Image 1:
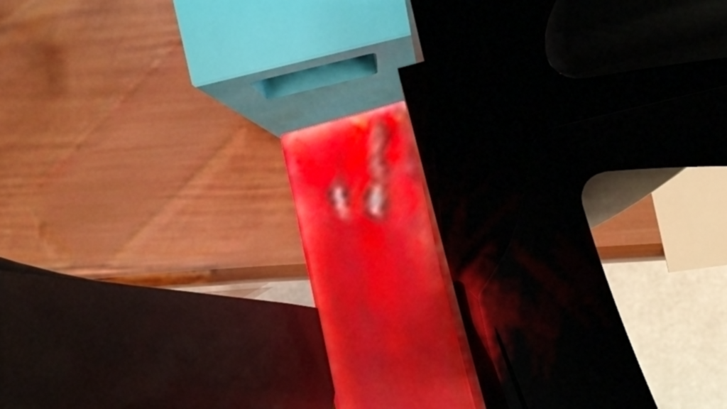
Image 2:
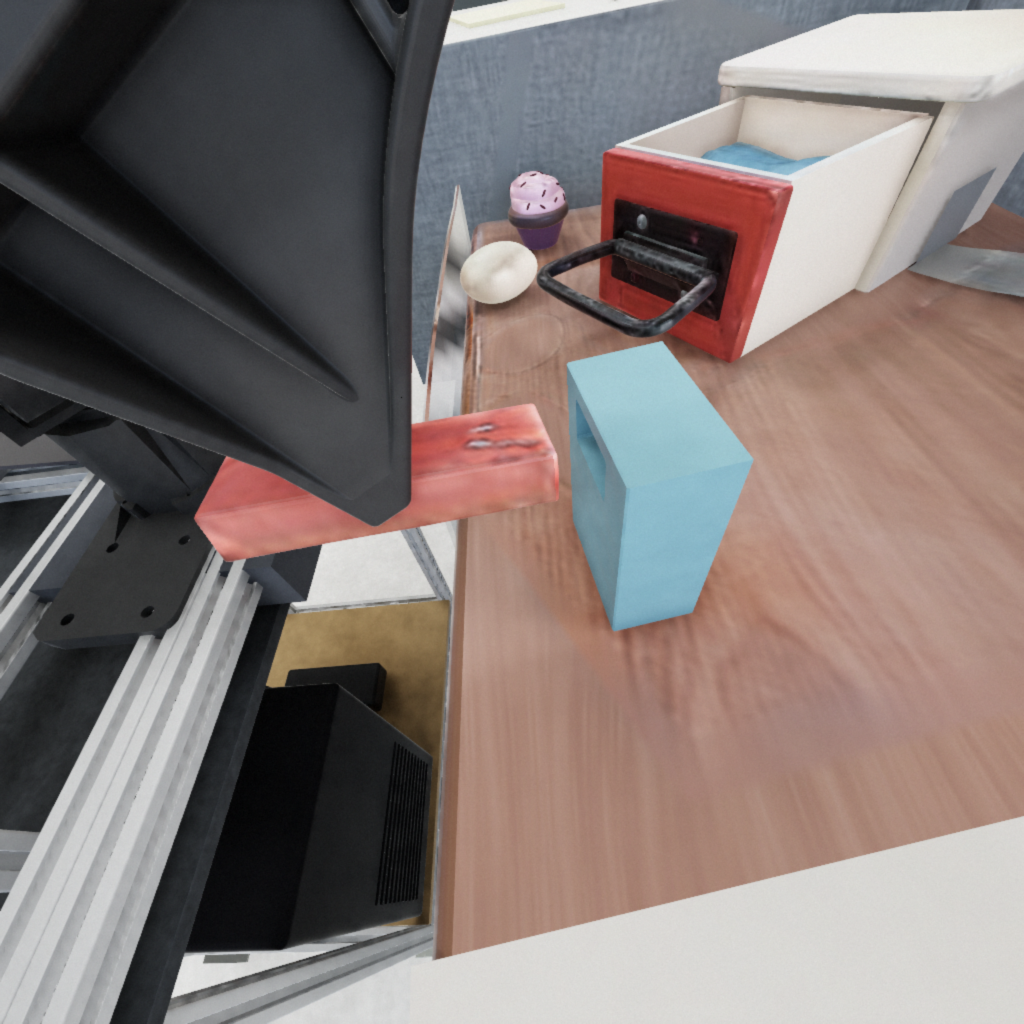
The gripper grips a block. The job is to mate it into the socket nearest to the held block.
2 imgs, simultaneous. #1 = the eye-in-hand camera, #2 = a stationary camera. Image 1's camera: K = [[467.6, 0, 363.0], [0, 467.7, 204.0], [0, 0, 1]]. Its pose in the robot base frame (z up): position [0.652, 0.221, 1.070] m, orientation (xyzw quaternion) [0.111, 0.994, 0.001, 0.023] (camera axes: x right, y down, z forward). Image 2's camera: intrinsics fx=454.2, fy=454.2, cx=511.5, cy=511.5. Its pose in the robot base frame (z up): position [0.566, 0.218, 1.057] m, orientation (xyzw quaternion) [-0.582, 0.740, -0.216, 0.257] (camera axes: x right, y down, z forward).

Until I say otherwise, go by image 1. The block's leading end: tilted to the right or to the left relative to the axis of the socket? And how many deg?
0 degrees

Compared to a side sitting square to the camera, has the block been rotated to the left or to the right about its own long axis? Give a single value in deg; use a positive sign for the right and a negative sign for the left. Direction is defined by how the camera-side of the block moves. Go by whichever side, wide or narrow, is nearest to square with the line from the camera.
-11

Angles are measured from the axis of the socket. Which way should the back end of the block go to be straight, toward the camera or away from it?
Away from the camera, by 4°.

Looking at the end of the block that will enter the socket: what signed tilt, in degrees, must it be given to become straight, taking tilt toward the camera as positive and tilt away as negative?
4°

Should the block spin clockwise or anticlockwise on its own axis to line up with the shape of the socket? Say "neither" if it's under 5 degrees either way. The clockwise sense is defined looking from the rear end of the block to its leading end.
clockwise

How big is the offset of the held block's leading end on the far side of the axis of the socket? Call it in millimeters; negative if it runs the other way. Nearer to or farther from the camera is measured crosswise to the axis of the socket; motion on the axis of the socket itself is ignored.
-9.4

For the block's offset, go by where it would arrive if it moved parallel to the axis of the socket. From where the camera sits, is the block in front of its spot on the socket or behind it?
in front

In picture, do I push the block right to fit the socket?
No

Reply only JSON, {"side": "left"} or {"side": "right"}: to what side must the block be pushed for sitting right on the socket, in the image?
{"side": "left"}

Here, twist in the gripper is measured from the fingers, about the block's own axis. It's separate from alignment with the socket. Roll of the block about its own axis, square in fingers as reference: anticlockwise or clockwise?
anticlockwise

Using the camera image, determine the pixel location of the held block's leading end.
(349, 122)

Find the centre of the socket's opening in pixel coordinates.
(317, 77)

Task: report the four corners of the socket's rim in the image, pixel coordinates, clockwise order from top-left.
(248, 82), (376, 52), (377, 73), (267, 99)

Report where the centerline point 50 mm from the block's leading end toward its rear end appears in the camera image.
(400, 354)

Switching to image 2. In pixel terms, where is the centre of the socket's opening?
(589, 449)

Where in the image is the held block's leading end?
(547, 449)

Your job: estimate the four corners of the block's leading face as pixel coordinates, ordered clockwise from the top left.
(535, 401), (559, 453), (560, 502), (538, 446)

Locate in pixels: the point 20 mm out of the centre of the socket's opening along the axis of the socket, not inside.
(524, 464)

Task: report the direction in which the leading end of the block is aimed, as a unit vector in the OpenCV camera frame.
[0.98, -0.18, 0.07]

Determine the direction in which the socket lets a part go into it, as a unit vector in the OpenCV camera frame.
[0.97, -0.23, 0.02]

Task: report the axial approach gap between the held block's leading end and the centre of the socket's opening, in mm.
13.7 mm

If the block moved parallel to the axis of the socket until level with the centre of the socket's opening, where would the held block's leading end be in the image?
(595, 438)

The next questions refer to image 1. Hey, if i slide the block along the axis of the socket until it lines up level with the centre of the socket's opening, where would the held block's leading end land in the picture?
(335, 60)
